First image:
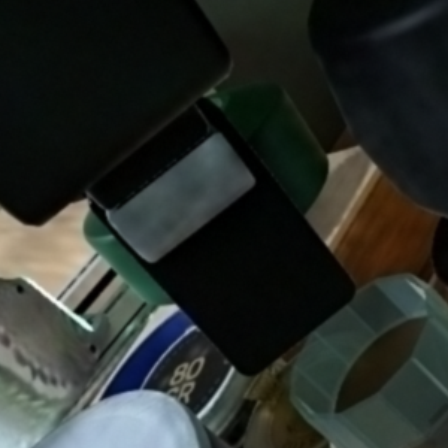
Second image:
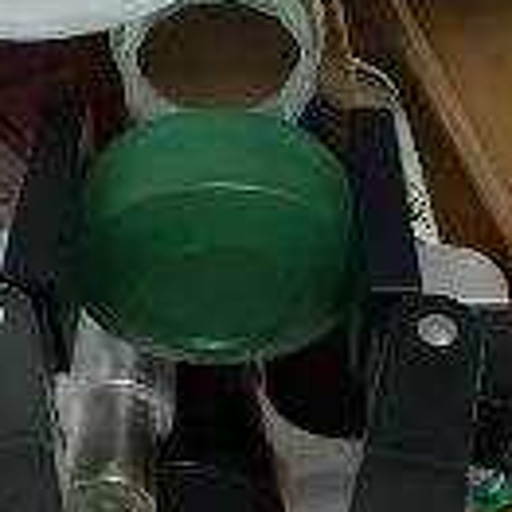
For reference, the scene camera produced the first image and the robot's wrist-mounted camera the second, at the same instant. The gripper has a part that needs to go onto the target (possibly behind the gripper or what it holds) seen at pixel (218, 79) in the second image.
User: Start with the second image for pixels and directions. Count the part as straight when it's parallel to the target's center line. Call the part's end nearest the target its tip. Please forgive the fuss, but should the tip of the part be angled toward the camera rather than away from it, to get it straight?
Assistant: No
